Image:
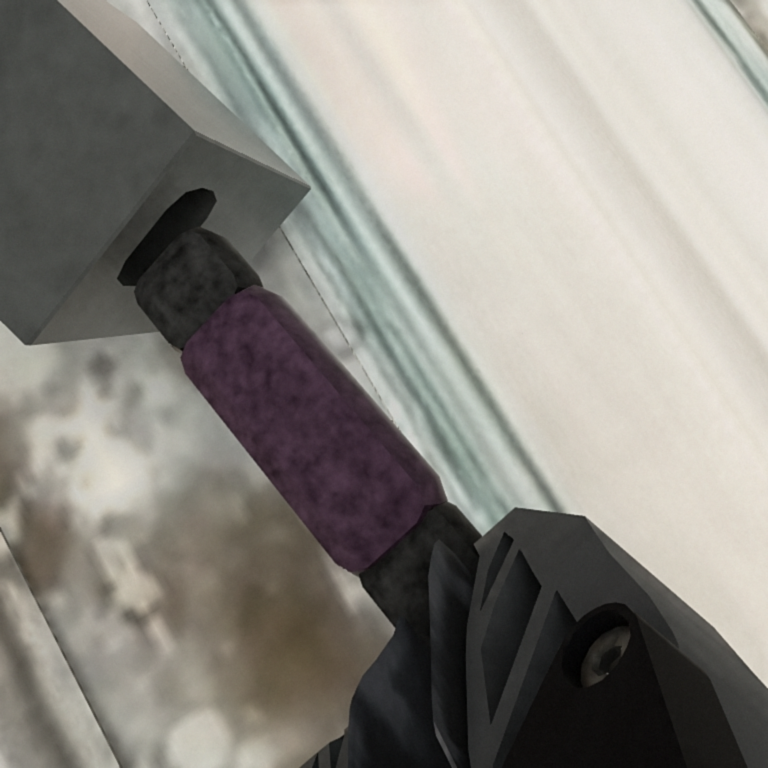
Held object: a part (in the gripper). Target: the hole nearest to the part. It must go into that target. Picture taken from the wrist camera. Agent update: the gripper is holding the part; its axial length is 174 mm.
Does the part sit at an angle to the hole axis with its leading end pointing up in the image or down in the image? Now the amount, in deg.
6° up
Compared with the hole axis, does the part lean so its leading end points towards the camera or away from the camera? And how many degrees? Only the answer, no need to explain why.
11° away
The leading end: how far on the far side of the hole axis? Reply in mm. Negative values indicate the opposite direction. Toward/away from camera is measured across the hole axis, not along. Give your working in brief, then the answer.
Leading end at (171, 257), hole at (168, 238)
Gap along the axis ≈ 3.8 mm
Pushed straight in, it lands at (155, 242)
Its miss has a component of 6.1 px towards the camera
Scale that way ≈ 2.28 px/mm
Offset = 6.1 / 2.28 = 2.7 mm
Final answer: -2.7
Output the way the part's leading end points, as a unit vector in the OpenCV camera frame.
[-0.64, -0.73, 0.24]
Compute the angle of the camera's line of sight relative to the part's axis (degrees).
59
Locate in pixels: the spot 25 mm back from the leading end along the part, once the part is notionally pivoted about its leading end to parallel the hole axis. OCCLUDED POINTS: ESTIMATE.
(277, 360)
